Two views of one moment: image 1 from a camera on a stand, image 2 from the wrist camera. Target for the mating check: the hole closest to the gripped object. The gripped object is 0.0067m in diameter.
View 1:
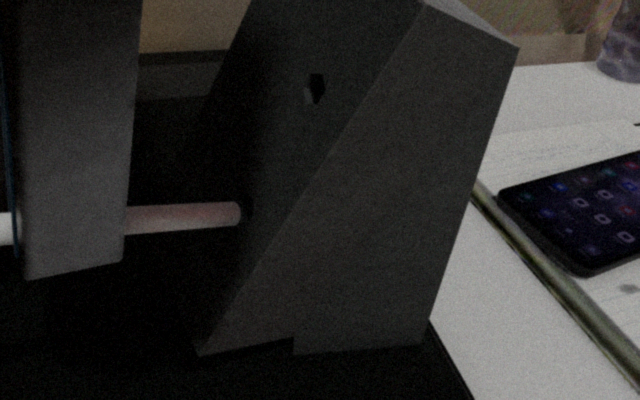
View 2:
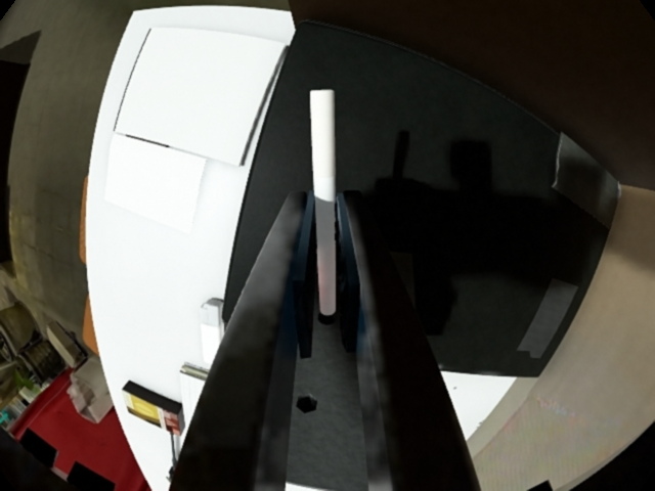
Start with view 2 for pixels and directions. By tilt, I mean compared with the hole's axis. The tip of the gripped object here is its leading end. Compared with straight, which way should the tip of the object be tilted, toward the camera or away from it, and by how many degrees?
Away from the camera, 4°
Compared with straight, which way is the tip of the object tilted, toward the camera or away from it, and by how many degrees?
Toward the camera, 4°
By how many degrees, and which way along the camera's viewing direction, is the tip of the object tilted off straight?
4° toward the camera
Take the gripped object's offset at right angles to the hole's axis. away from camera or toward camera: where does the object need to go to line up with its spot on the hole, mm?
toward camera, 2.2 mm
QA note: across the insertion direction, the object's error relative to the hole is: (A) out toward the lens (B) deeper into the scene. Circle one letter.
B
